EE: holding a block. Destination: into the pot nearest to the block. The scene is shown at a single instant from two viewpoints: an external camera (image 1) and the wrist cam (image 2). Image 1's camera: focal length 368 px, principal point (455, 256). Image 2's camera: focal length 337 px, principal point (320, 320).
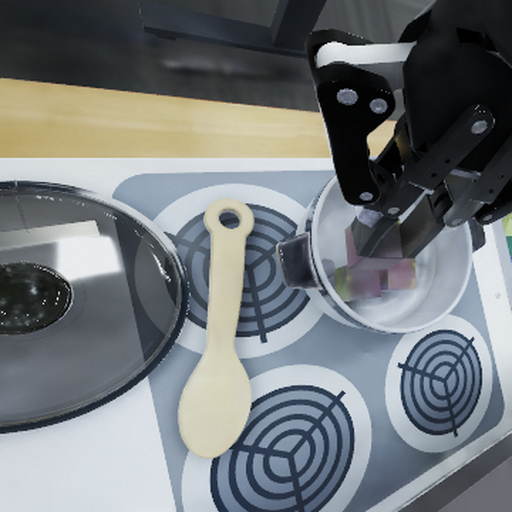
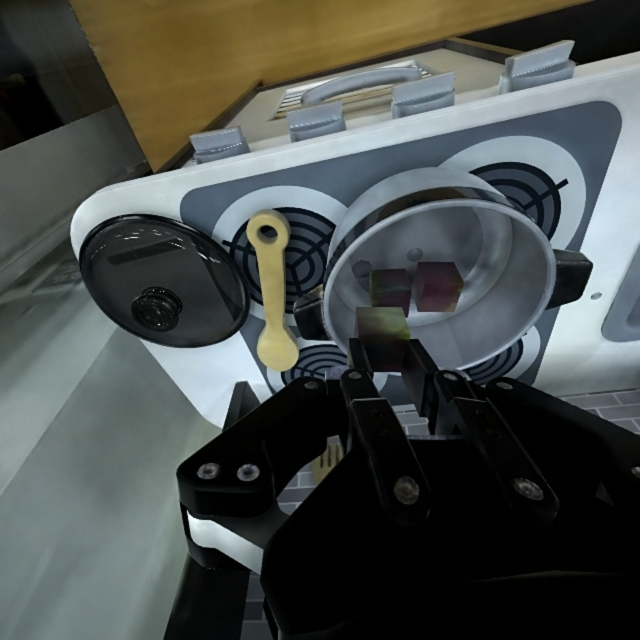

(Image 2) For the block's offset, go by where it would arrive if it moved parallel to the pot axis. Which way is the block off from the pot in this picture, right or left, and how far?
Left, 32.4 mm
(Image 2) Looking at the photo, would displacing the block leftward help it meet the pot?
No
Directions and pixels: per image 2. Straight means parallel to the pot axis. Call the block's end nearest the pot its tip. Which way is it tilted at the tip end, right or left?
left
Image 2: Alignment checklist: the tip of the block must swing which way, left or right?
right
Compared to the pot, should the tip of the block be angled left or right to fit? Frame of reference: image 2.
Right.
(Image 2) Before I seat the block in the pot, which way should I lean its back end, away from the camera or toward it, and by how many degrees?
Away from the camera, by 8 degrees.
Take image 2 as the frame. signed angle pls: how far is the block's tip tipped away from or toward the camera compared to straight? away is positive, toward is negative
+8°
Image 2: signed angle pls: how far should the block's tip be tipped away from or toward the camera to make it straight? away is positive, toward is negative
-8°
